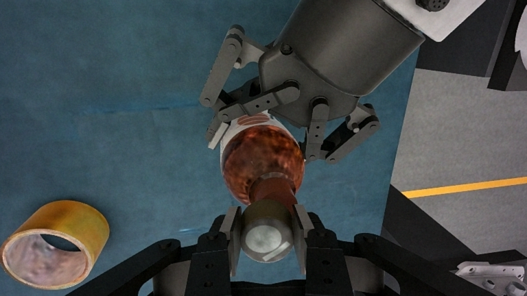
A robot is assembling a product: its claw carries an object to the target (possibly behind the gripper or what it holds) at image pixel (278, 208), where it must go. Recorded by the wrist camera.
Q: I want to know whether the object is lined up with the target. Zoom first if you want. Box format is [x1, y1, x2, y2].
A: [190, 140, 310, 260]
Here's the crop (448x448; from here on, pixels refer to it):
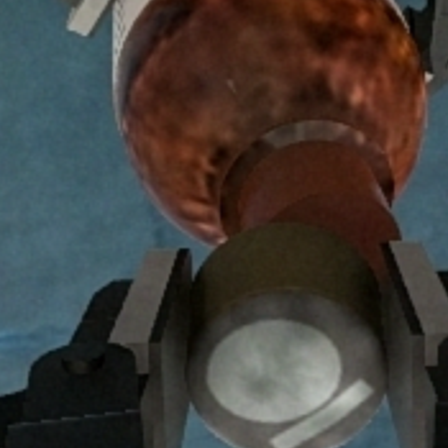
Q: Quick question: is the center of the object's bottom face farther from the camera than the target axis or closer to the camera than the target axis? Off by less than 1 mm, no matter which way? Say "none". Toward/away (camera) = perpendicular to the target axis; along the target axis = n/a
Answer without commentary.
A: Farther
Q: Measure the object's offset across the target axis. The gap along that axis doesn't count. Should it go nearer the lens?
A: Yes
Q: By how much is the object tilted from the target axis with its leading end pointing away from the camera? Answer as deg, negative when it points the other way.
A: 6.9
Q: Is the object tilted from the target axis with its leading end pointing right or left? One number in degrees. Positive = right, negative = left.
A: 7.4
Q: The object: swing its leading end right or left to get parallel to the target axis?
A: Left
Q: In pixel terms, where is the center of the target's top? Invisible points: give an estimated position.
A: [328, 256]
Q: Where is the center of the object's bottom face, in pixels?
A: [284, 306]
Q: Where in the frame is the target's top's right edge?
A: [401, 232]
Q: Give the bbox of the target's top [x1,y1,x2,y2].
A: [251, 190, 402, 319]
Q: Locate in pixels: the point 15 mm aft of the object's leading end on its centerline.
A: [287, 367]
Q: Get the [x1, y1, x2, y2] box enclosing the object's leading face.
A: [188, 221, 380, 387]
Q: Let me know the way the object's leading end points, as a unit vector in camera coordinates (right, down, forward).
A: [-0.01, -0.31, 0.95]
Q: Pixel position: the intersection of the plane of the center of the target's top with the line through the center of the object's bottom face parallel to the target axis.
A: [280, 290]
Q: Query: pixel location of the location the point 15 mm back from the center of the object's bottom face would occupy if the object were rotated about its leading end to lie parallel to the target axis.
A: [303, 373]
